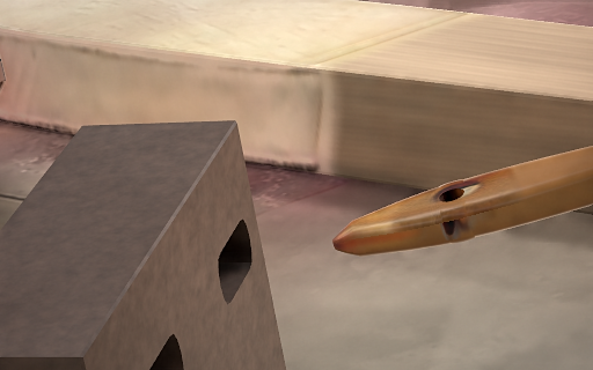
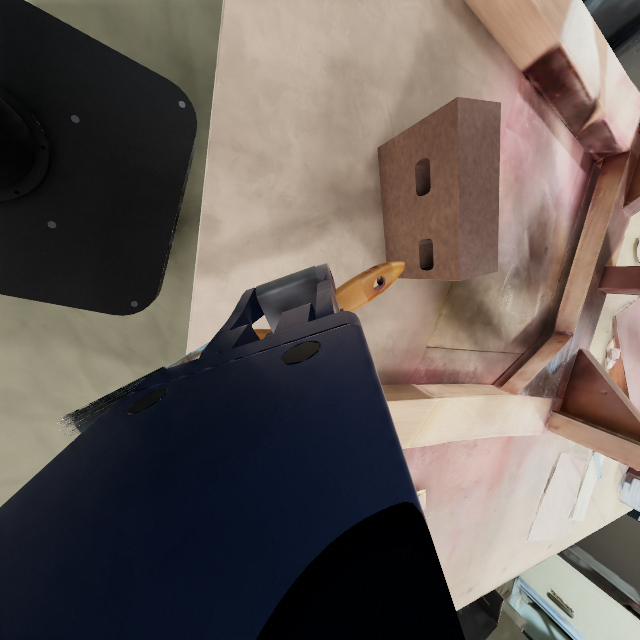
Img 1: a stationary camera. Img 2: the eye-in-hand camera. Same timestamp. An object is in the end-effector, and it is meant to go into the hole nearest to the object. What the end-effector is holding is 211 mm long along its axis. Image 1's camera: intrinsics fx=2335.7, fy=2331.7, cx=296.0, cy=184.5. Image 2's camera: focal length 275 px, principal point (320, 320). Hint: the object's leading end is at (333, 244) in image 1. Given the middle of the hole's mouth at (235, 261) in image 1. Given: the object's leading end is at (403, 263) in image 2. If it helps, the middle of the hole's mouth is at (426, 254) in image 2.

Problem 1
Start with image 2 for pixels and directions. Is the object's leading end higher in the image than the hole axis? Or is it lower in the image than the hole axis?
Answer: Lower
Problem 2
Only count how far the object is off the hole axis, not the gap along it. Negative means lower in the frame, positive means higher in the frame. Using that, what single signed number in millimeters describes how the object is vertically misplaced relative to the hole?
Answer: -3 mm
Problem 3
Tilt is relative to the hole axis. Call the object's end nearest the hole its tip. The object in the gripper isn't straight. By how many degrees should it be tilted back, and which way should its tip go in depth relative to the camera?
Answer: 6.8°, tip toward the camera
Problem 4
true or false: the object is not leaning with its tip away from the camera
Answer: false
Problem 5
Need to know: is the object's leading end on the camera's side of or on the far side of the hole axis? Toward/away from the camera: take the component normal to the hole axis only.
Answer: Camera's side
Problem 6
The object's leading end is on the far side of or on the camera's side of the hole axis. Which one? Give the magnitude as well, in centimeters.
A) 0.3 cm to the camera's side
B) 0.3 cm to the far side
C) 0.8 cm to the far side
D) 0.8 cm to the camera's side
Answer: A
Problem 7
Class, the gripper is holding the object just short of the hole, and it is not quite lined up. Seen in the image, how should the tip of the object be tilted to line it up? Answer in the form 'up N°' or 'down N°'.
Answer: down 15.2°
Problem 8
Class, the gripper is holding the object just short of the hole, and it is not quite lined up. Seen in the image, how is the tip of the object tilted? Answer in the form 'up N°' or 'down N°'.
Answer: up 15.2°
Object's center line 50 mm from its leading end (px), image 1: (527, 192)
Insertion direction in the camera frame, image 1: [-0.95, 0.02, 0.32]
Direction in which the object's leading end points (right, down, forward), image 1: [-0.95, 0.26, 0.15]
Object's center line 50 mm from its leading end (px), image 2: (357, 292)
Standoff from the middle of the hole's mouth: 2.6 cm
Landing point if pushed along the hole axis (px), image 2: (428, 258)
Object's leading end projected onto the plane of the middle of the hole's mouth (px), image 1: (236, 246)
